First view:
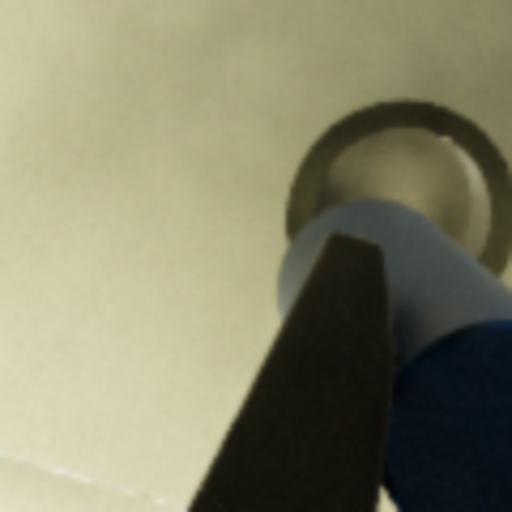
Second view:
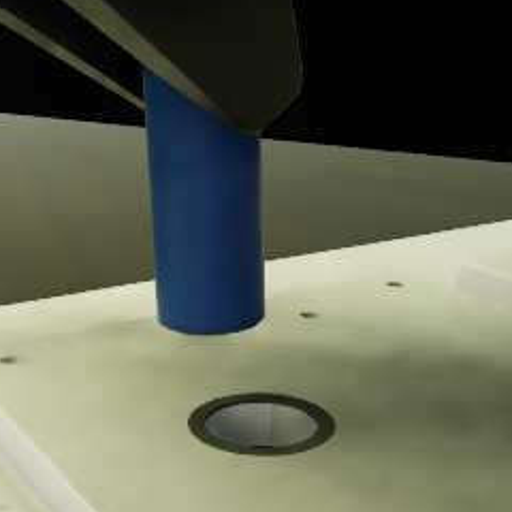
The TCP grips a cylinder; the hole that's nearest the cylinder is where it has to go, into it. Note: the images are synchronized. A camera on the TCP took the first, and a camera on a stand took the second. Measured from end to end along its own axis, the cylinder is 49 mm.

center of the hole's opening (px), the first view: (403, 218)
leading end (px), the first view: (367, 289)
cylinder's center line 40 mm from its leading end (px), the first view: (468, 406)
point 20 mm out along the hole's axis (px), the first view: (452, 251)
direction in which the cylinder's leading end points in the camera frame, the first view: [-0.13, -0.15, 0.98]
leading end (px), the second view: (211, 318)
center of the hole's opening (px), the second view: (260, 422)
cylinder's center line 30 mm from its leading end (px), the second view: (202, 116)
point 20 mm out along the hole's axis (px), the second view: (262, 296)
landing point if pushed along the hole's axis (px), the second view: (211, 418)
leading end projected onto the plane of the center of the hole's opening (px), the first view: (334, 259)
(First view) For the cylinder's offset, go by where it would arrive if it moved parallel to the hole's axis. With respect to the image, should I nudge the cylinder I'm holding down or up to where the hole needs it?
up
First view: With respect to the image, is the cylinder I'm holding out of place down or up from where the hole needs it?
down
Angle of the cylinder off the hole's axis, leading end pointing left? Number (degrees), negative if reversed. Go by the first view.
-1
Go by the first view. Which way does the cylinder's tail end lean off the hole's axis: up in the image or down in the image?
down
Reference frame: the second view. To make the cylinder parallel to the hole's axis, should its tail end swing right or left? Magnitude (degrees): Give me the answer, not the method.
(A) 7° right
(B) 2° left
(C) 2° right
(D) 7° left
C
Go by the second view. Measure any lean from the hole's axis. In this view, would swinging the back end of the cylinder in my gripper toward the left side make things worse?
Yes
